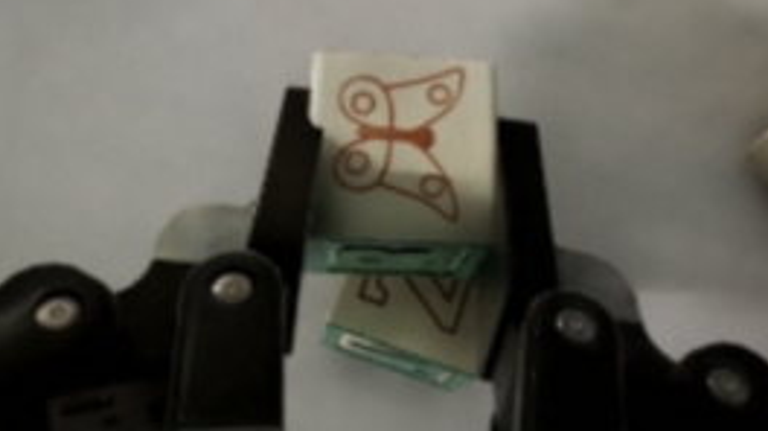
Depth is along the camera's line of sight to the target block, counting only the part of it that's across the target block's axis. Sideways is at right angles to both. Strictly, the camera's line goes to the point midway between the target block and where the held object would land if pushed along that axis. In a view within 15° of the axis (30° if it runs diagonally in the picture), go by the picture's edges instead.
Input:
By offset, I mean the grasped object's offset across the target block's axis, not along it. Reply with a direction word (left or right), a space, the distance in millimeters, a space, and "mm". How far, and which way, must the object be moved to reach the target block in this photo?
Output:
right 12.4 mm
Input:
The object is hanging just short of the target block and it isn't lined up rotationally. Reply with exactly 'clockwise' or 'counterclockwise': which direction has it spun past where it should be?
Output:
counterclockwise
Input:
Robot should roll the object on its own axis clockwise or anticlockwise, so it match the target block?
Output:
clockwise
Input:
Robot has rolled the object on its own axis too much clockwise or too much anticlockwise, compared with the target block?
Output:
anticlockwise
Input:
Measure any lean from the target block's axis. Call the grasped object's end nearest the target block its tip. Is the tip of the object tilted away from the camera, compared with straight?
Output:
Yes
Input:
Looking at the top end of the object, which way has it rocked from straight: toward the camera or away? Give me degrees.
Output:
Toward the camera, 2°
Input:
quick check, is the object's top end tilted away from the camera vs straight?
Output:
no
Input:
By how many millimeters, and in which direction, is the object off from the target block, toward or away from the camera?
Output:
8.5 mm away from the camera
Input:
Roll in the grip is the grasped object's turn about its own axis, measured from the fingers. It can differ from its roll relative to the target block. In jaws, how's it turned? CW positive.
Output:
-5°
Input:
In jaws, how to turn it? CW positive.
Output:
+5°
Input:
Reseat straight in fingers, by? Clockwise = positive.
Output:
+5°
